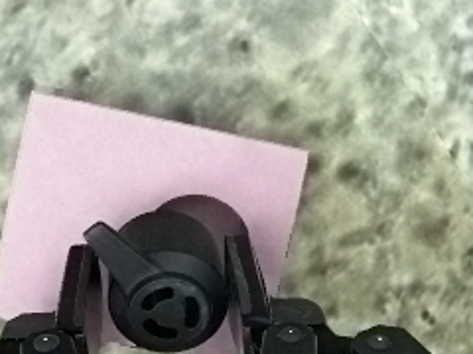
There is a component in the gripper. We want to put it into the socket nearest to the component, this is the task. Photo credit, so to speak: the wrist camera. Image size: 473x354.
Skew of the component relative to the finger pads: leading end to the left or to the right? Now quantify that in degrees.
2 degrees left

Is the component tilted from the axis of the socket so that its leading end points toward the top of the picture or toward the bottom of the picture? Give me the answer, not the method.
Up

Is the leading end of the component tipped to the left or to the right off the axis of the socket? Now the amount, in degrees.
2 degrees left

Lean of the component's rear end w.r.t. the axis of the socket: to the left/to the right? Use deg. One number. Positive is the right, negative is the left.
2

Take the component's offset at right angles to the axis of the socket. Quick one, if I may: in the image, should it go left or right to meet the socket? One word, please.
right

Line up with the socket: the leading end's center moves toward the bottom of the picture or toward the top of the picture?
Up

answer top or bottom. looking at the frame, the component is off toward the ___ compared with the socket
bottom
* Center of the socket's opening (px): [195, 248]
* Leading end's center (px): [163, 259]
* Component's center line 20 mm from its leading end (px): [168, 292]
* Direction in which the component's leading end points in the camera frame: [-0.08, -0.25, 0.97]

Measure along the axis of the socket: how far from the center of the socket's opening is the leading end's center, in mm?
Can't tell exactly when looking along the axis: roughly 0 to 20 mm. A look from the side would settle it.
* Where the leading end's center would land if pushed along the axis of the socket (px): [163, 256]
